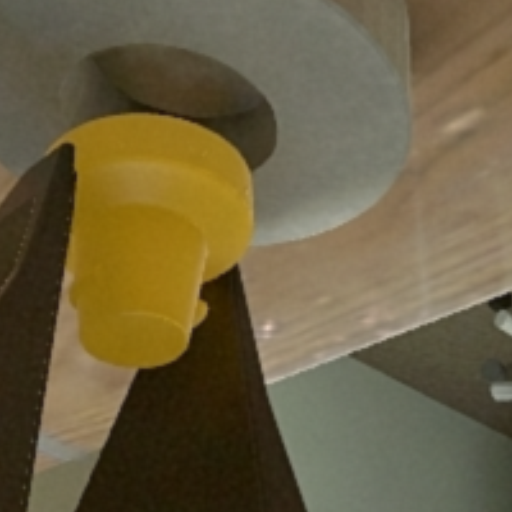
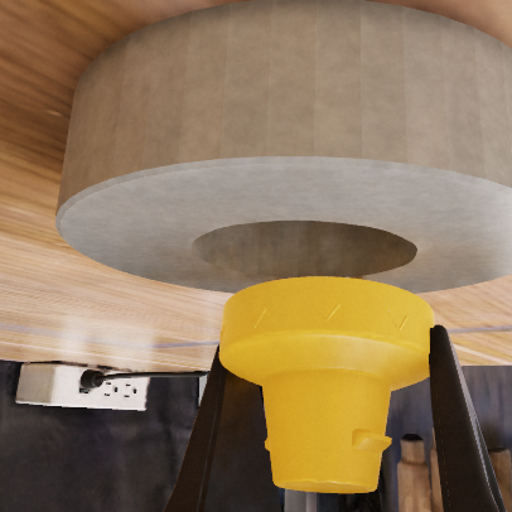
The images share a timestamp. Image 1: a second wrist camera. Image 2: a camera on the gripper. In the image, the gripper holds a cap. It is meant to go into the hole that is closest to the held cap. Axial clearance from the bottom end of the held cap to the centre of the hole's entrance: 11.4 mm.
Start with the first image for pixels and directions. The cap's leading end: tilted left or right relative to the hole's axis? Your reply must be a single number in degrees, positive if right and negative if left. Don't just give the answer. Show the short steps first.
Leading end at (145, 186)
30 mm back along its center line: (133, 338)
If it were straight, that would be at (105, 342)
The difference has a component of 26.6 px right
At about 6.17 px/mm, that's 26.6 / 6.17 = 4.3 mm
Its tail end leans asin(4.3 / 30) = 8° that way, so its leading end points left
=> -8
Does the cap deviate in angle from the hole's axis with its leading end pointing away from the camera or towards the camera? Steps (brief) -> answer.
If it were straight, the cap would be seen about 58° from end-on
It's seen about 52° from end-on
Its tail end leans 58 - 52 = 6° towards the camera, so its leading end points away from the camera
=> Away
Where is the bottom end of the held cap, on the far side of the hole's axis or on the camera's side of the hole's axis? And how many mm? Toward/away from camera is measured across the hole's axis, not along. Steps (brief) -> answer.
The first image: leading end at (145, 186), hole at (167, 120)
The second image: leading end at (326, 316), hole at (303, 254)
Let g be the gap along the axis, d the offset away from the first image's camera, and s the offset to the right in the first image
s ≈ -0.9 mm
In the first image it looks 12.9 mm out along the axis: 0.8 g + 0.6 d = 12.9
In the second image it looks 4.8 mm across the axis (right is positive): 0.84 d + 0.54 s = 4.8
Solving: g = 11.4 mm, d = 6.3 mm
=> Far side, 6.3 mm
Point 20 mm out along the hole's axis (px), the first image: (144, 210)
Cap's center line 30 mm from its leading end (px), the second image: (324, 484)
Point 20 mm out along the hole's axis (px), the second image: (301, 359)
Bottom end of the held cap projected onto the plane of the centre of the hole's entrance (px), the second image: (327, 260)
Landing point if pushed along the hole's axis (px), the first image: (158, 137)
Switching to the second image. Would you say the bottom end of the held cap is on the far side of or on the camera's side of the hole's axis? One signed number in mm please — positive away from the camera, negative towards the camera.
4.3
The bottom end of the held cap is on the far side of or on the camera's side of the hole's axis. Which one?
Far side
